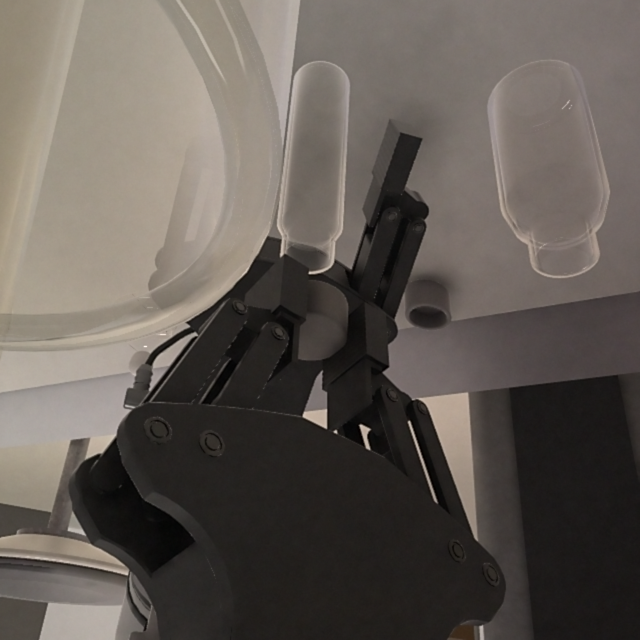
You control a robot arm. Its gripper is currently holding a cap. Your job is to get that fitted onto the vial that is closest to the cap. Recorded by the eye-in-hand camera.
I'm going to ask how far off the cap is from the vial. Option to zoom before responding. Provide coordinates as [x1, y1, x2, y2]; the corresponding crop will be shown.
[220, 200, 400, 380]
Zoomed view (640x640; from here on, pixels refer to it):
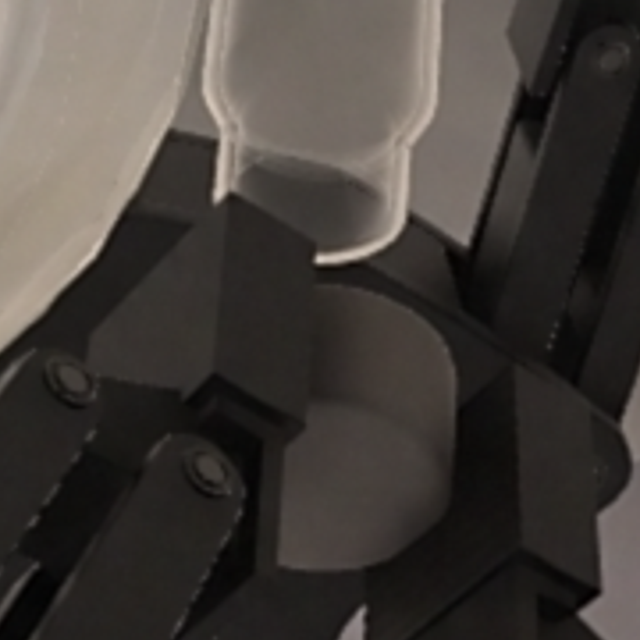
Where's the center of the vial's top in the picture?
(308,220)
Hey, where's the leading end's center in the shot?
(324,373)
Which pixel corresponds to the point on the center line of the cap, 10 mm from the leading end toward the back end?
(316,468)
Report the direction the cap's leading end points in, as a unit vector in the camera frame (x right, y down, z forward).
[0.06, -0.73, 0.68]
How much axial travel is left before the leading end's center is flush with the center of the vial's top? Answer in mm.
18 mm
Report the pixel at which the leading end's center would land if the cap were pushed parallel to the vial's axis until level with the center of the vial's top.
(338,186)
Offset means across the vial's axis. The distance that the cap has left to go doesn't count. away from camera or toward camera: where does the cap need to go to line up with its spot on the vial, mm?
away from camera, 5 mm
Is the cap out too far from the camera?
No
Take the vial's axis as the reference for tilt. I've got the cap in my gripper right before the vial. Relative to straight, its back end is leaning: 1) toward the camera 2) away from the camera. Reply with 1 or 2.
1
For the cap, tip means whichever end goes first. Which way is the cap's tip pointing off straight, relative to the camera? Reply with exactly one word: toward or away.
away
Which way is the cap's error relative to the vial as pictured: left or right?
Right
